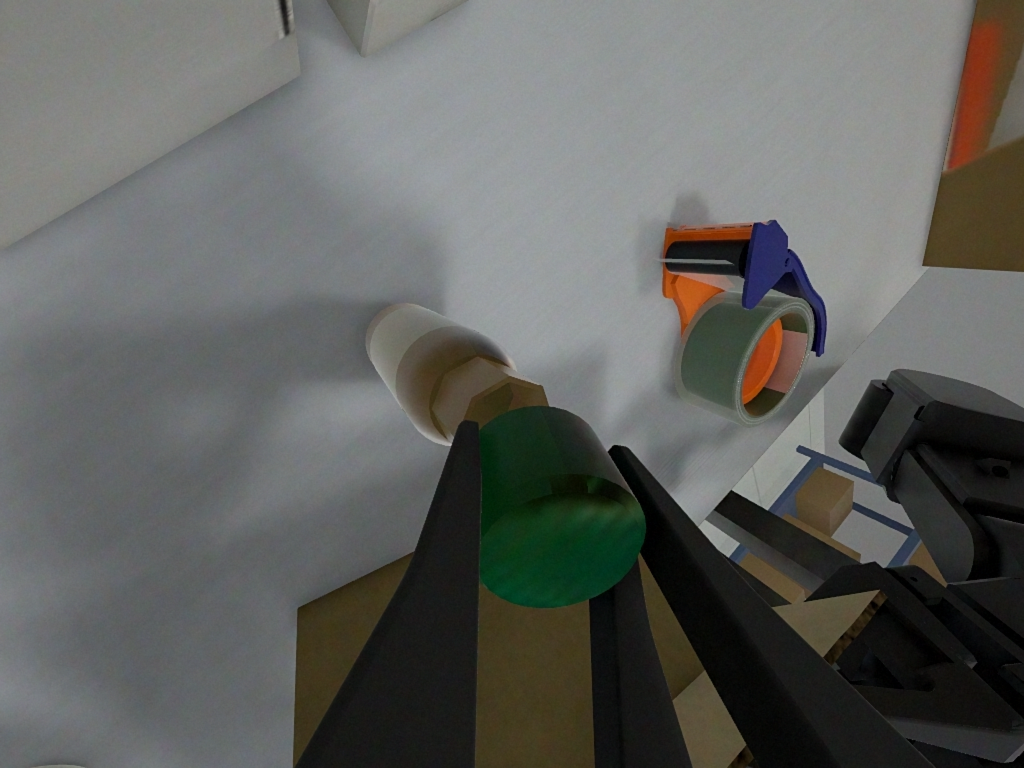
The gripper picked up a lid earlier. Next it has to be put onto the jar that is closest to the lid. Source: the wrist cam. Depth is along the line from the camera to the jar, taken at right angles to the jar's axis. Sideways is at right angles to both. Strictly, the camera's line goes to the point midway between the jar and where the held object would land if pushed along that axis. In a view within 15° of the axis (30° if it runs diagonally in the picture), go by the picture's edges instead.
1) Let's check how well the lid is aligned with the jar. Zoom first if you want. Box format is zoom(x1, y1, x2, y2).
zoom(380, 340, 670, 630)
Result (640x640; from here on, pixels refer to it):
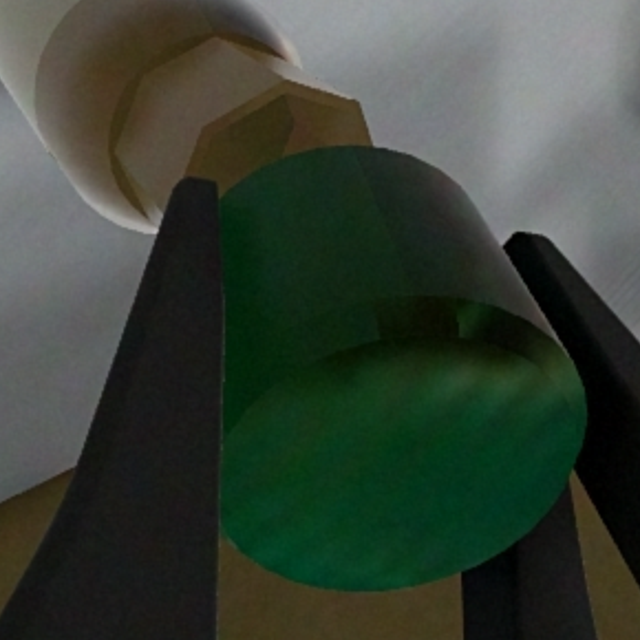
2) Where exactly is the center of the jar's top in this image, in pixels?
(283, 195)
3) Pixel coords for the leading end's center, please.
(340, 279)
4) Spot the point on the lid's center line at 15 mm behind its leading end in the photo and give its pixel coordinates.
(372, 393)
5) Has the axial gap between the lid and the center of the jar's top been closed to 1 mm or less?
No
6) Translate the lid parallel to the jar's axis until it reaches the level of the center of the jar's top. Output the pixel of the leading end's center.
(288, 229)
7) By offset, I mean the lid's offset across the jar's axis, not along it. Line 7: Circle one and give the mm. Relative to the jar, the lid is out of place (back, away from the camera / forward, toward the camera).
Back, away from the camera, 3.9 mm
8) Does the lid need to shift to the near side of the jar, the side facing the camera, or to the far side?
near
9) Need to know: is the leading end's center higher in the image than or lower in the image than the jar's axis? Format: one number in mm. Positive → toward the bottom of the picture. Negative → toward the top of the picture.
2.4
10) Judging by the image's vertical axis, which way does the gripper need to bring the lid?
Up
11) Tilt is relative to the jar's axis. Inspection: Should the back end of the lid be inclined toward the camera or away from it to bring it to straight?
The back end should be inclined 10.1° away from the camera.
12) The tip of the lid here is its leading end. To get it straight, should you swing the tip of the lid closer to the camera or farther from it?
closer
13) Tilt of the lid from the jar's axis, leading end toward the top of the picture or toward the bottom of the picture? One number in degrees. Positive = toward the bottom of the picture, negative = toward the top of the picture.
-19.6
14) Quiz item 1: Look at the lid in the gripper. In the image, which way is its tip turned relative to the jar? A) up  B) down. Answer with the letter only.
A
